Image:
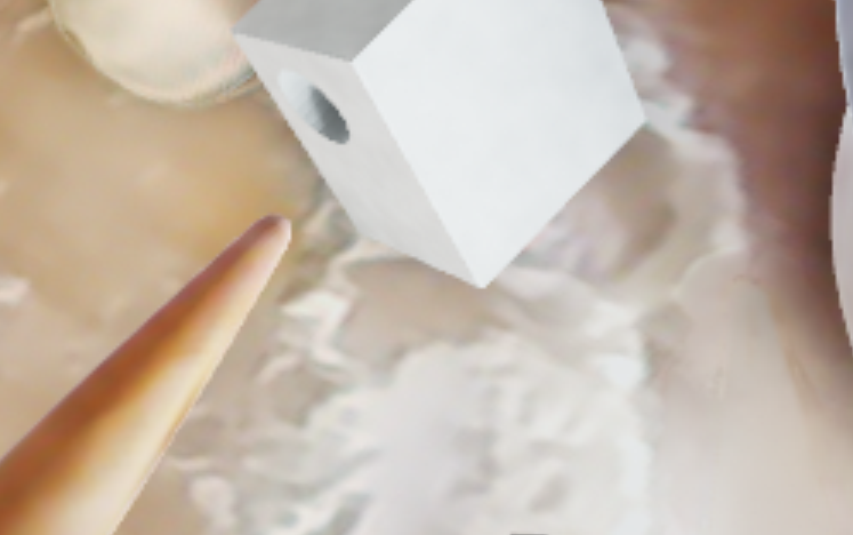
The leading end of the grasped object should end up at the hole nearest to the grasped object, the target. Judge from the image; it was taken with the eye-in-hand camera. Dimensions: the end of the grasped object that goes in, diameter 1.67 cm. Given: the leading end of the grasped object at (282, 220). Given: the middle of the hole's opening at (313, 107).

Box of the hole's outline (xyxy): [278, 70, 349, 143]
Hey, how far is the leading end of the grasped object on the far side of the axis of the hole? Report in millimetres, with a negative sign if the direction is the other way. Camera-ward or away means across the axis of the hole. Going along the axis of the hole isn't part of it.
-4
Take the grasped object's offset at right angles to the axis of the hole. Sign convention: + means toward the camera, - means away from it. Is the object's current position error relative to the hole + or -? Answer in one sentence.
The error is +.
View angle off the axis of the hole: 71°
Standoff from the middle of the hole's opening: 20 mm
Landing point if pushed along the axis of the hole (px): (359, 143)
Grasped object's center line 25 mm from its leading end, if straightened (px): (182, 320)
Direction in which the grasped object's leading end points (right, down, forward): [0.61, -0.74, 0.28]
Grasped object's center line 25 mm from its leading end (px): (195, 326)
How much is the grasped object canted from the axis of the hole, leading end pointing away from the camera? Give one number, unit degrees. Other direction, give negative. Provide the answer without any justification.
+10
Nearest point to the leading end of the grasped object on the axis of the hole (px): (238, 182)
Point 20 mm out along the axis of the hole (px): (236, 184)
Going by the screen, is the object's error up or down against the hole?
The error is down on the screen.
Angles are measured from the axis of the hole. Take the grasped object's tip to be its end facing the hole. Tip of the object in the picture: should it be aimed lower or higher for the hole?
lower
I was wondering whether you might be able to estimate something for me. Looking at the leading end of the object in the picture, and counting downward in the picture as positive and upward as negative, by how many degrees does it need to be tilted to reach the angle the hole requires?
+5°
